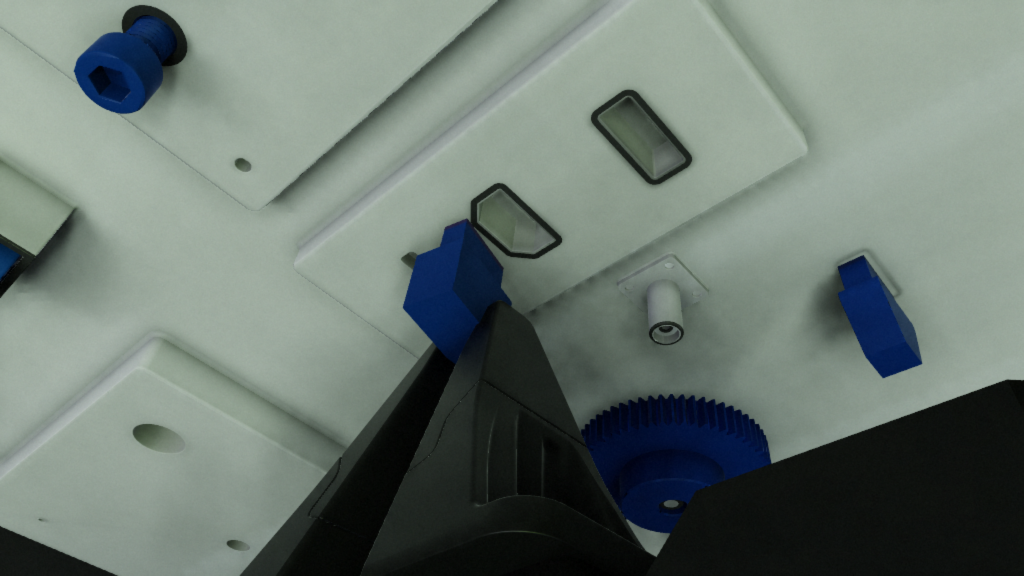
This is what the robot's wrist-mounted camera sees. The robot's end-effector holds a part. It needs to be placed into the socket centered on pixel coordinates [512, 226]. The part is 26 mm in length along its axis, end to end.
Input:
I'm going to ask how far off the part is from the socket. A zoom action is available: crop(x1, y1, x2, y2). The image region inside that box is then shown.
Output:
crop(320, 110, 580, 370)
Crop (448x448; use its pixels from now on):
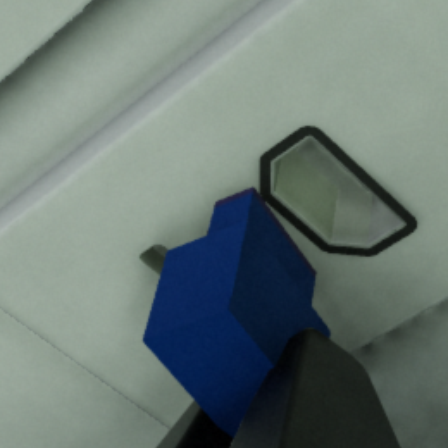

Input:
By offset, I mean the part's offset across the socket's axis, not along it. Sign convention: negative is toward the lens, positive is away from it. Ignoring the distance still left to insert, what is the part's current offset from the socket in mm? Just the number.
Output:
4.4

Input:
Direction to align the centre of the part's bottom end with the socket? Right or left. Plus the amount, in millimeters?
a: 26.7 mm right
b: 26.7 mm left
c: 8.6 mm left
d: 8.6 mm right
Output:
d

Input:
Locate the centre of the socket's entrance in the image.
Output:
(332, 200)

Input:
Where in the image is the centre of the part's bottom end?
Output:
(260, 240)

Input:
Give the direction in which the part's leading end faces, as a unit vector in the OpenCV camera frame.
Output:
[0.09, -0.69, 0.72]

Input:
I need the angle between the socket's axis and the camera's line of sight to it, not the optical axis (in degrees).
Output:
39.9°

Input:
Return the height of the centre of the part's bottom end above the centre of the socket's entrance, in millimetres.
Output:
5.5 mm

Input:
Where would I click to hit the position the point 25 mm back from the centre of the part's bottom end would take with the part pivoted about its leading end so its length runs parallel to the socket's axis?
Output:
(233, 376)

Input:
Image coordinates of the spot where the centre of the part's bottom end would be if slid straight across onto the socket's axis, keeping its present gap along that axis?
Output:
(328, 227)

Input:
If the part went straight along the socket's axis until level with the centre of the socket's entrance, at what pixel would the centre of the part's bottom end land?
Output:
(265, 214)
